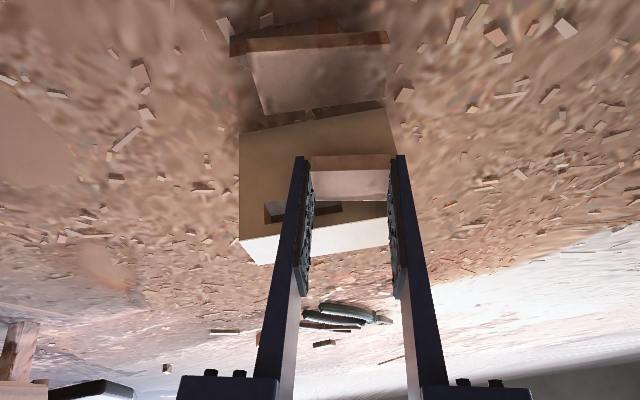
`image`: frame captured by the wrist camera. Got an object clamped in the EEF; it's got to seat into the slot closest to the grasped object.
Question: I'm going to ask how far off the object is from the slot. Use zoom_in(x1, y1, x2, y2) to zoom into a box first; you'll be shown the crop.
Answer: zoom_in(130, 10, 470, 350)
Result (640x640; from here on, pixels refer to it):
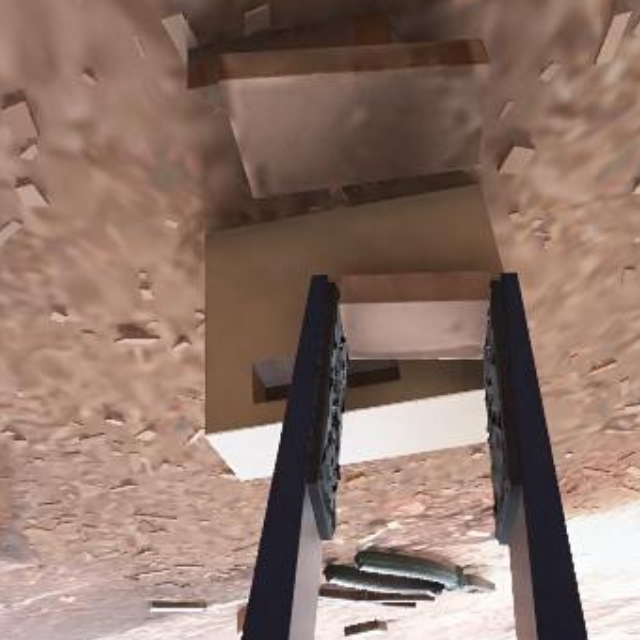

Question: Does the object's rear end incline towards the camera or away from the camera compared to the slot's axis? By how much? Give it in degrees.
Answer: Away, 3°

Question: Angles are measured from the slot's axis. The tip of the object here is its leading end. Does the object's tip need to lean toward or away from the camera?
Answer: It needs to lean away from the camera.

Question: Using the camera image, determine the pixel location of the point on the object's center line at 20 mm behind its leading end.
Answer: (408, 297)

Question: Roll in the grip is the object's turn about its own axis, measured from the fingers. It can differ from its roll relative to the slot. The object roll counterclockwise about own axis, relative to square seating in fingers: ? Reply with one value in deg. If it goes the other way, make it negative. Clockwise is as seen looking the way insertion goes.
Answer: -2

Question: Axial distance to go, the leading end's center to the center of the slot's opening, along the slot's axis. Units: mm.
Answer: 5.7 mm

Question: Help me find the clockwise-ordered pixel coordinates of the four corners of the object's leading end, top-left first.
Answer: (351, 334), (483, 332), (483, 359), (348, 361)

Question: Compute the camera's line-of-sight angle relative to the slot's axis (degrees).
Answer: 30°

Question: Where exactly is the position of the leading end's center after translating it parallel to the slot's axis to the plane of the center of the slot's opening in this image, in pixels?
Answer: (417, 358)

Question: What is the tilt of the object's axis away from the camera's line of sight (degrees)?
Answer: 34°

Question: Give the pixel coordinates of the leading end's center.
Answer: (415, 347)

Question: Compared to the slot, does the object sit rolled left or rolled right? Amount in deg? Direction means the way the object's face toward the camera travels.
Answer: Left, 10°

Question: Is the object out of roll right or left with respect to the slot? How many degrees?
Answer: Left, 10°

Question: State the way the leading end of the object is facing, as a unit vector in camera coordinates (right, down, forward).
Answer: [0.15, 0.54, 0.83]

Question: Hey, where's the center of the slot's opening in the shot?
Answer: (324, 371)

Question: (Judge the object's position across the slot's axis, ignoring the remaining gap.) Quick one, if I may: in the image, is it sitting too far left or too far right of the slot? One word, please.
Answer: right

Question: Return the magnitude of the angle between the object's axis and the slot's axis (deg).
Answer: 3°
